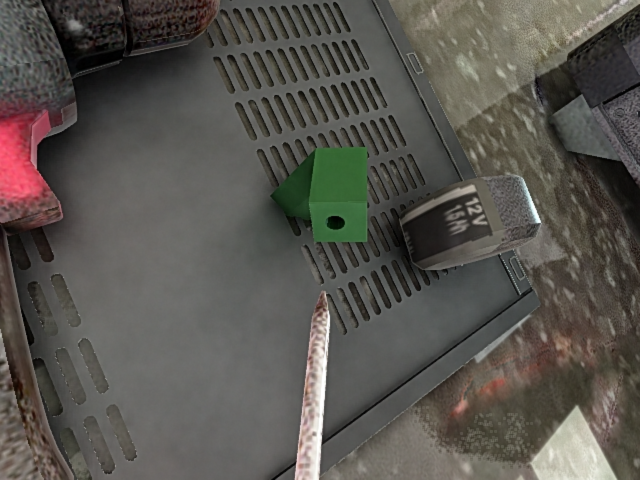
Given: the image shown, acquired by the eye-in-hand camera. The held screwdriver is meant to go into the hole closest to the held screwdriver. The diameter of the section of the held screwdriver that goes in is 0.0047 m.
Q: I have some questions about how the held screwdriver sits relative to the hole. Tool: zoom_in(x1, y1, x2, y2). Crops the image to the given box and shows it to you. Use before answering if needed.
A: zoom_in(190, 170, 460, 440)
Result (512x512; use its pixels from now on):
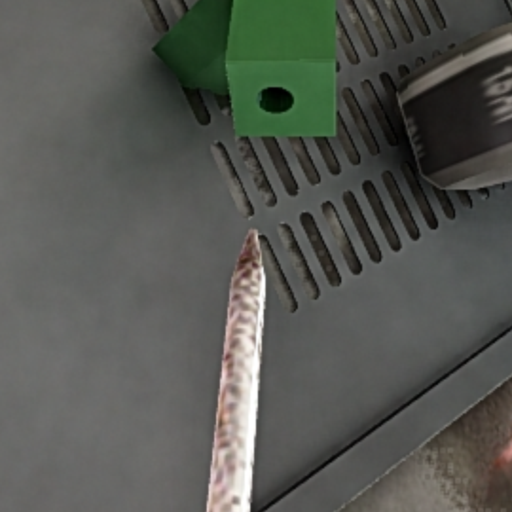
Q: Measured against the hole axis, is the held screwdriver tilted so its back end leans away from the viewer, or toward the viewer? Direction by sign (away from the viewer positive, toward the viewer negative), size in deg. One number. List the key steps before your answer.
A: If it were straight, the held screwdriver would be seen about 56° from end-on
It's seen about 49° from end-on
Its back end leans 56 - 49 = 7° toward the viewer, so its leading end points away from the viewer
Final answer: -7
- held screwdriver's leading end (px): (253,231)
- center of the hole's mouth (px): (275,100)
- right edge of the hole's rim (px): (294,101)
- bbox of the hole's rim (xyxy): [256, 87, 293, 113]
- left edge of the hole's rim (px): (255,98)
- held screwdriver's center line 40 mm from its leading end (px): (228,501)
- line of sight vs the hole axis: 46°
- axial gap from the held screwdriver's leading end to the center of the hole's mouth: 26.7 mm
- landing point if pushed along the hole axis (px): (263,101)
